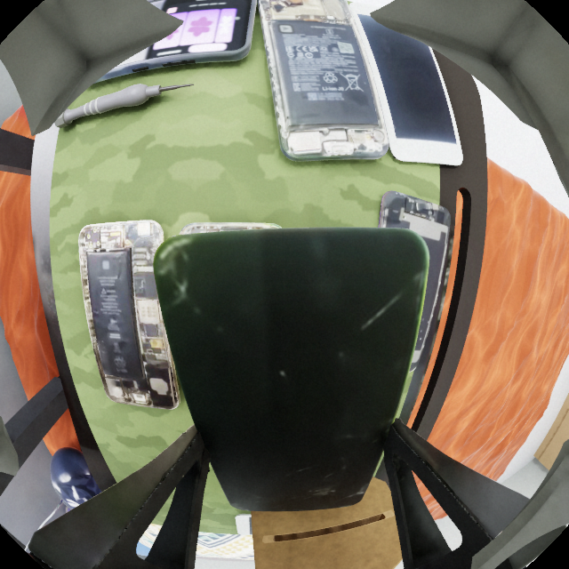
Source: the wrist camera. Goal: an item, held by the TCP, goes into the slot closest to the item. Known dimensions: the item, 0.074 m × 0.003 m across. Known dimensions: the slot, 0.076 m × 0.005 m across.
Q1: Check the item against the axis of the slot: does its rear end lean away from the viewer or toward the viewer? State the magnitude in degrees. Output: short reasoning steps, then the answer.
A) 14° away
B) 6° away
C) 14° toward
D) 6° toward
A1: If it were straight, the item would be seen about 27° from end-on
It's seen about 21° from end-on
Its rear end leans 27 - 21 = 6° toward the viewer, so its leading end points away from the viewer
Answer: D
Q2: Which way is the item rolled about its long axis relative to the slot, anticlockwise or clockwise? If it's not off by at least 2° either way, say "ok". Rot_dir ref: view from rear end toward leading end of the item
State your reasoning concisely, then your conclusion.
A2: Across its leading end, its midline runs from (239, 508) to (352, 504)
Matched to the slot, that would run from (239, 514) to (351, 498)
So it's rolled about 7° clockwise
Answer: clockwise
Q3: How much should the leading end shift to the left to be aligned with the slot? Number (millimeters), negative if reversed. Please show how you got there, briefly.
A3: Leading end at (296, 509), slot at (331, 530)
Gap along the axis ≈ 29.8 mm
Pushed straight in, it lands at (295, 527)
Its miss has a component of 36.0 px to the left
Scale that way ≈ 1.53 px/mm
Offset = 36.0 / 1.53 = 23.5 mm
Answer: -23.5
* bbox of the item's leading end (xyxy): [239, 503, 353, 512]
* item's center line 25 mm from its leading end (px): (296, 493)
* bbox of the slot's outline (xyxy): [273, 512, 386, 541]
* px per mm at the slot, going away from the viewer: 1.2
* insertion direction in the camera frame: [0.02, 0.98, 0.21]
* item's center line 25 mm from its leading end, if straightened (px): (297, 489)
